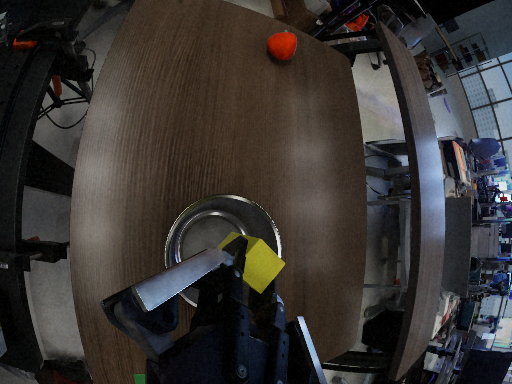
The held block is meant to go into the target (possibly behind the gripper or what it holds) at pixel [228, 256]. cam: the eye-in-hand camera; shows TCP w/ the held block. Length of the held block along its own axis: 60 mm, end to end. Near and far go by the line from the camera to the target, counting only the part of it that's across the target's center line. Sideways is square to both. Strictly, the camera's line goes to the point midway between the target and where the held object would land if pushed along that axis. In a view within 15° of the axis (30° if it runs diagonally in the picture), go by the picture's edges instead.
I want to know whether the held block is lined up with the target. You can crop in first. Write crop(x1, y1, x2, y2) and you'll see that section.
crop(130, 120, 360, 350)
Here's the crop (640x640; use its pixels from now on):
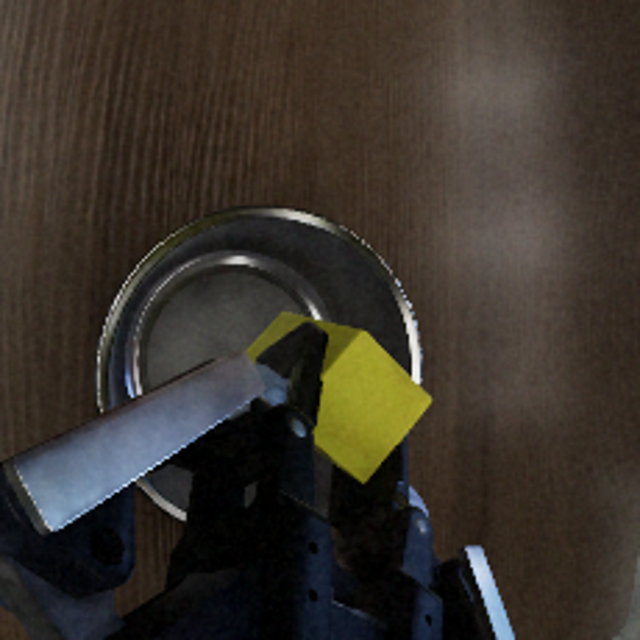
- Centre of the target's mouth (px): (274, 379)
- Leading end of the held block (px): (284, 370)
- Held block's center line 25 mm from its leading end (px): (313, 383)
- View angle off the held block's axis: 22°
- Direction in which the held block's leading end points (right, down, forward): [-0.44, 0.09, 0.89]
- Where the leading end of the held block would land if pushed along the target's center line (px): (282, 369)

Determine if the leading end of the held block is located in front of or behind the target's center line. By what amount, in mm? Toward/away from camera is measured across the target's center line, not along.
1.0 mm behind

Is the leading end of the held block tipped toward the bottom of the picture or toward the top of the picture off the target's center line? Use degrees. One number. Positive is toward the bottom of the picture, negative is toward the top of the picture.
-1

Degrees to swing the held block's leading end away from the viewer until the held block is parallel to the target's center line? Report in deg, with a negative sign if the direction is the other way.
0

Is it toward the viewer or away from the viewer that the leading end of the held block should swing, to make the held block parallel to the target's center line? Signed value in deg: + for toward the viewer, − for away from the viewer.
0

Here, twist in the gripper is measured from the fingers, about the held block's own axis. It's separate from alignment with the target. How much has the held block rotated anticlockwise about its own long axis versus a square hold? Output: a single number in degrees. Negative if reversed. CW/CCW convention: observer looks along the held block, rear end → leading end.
-1
